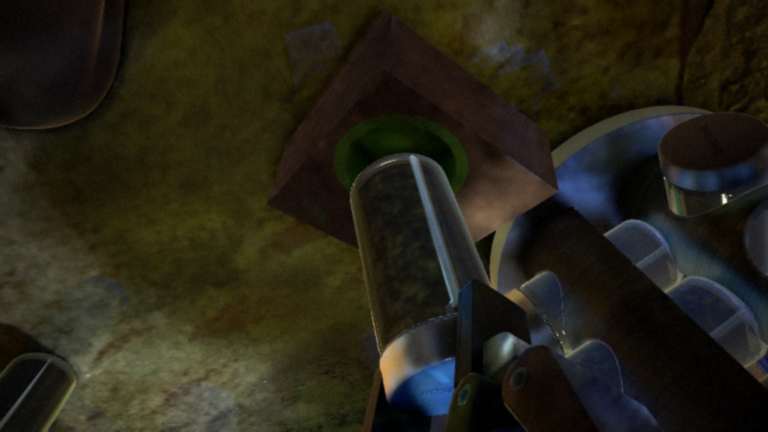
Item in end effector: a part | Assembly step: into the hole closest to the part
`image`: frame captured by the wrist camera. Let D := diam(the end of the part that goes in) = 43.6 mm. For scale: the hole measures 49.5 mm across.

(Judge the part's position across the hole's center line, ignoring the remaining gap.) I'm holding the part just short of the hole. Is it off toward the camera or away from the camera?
It's off away from the camera.

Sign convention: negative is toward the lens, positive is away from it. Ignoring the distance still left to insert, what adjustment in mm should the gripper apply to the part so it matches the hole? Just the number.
-5.9

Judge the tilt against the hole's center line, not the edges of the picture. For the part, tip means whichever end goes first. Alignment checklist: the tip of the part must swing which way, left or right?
right

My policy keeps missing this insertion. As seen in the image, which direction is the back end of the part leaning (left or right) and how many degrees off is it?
Right, 15 degrees

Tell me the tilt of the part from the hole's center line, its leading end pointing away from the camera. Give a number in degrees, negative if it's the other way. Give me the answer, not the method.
4

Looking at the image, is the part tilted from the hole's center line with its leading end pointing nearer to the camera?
no
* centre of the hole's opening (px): (400, 168)
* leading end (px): (397, 188)
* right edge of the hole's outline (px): (455, 173)
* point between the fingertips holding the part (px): (448, 338)
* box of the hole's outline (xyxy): [344, 124, 456, 205]
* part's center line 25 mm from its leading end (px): (410, 230)
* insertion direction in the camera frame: [0.09, -0.77, 0.64]
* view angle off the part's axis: 45°
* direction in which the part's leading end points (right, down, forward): [-0.18, -0.72, 0.67]
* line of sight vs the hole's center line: 44°
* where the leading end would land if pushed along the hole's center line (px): (398, 177)
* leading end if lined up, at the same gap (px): (399, 179)
